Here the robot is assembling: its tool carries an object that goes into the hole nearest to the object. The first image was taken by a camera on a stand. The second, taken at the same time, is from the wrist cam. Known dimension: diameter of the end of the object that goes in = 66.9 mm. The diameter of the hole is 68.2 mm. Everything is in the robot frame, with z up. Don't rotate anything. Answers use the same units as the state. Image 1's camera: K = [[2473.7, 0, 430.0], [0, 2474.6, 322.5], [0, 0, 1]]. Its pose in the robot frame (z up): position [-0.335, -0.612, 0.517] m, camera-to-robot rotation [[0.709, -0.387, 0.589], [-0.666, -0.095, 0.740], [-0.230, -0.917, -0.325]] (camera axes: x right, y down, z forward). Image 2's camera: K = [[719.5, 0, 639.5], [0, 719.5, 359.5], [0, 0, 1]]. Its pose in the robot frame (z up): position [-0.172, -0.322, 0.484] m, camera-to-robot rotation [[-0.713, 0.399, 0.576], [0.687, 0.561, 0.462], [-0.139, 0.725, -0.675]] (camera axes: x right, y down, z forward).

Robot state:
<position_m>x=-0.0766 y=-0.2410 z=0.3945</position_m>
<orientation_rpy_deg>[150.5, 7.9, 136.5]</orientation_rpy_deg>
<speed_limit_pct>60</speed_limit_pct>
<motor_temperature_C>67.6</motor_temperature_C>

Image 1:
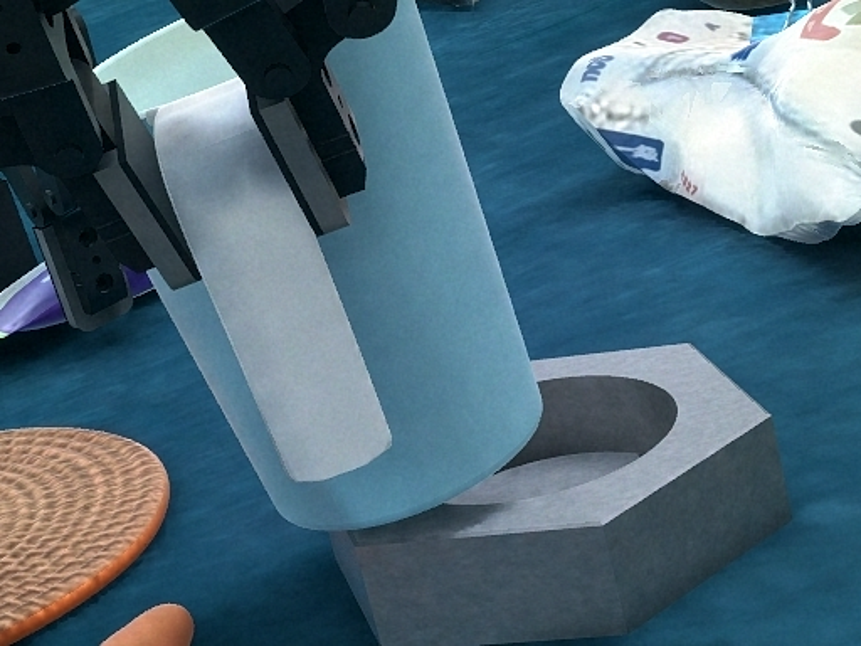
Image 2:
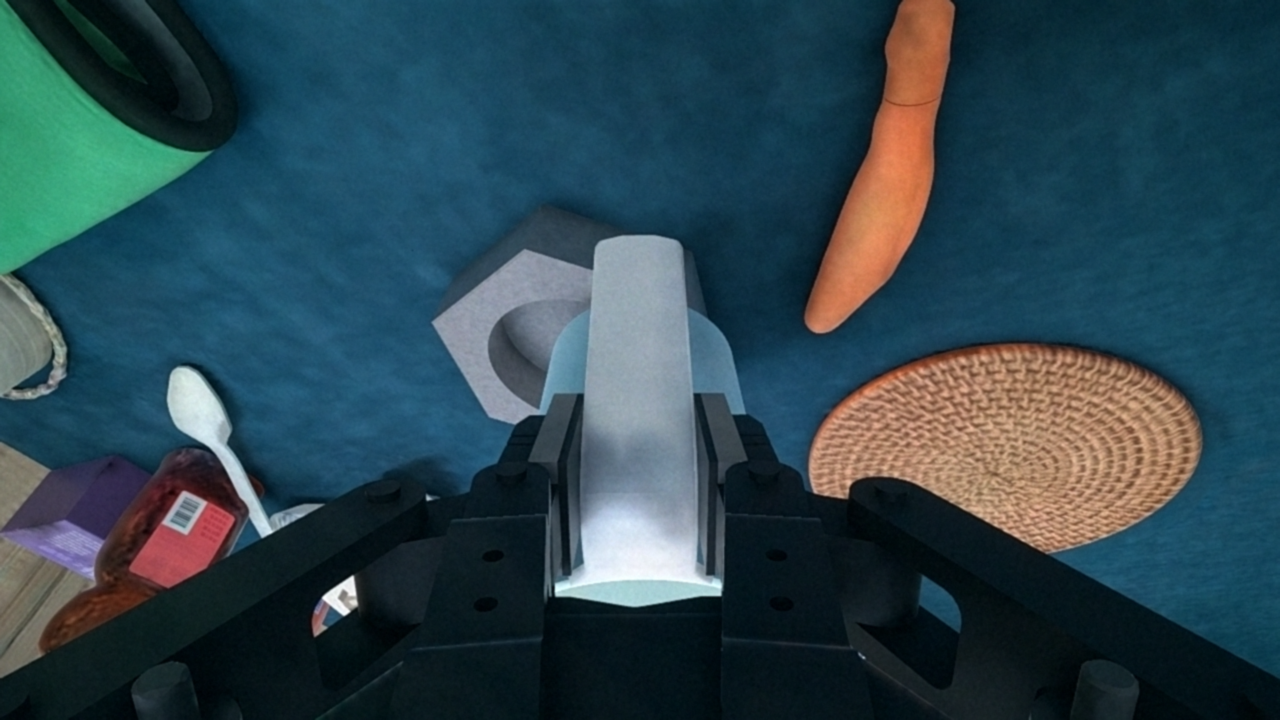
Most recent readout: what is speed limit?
60%
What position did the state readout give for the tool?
x=-0.0766 y=-0.2410 z=0.3945
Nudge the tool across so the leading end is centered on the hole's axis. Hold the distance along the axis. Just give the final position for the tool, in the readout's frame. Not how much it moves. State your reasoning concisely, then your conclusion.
Now at x=-0.0766 y=-0.2410 z=0.3945
Move by x=0.0279 y=-0.0092 z=0.0000
x: -0.0766 + 0.0279 = -0.0487
y: -0.2410 - 0.0092 = -0.2502
z: 0.3945 + 0.0000 = 0.3945
So: x=-0.0487 y=-0.2502 z=0.3945
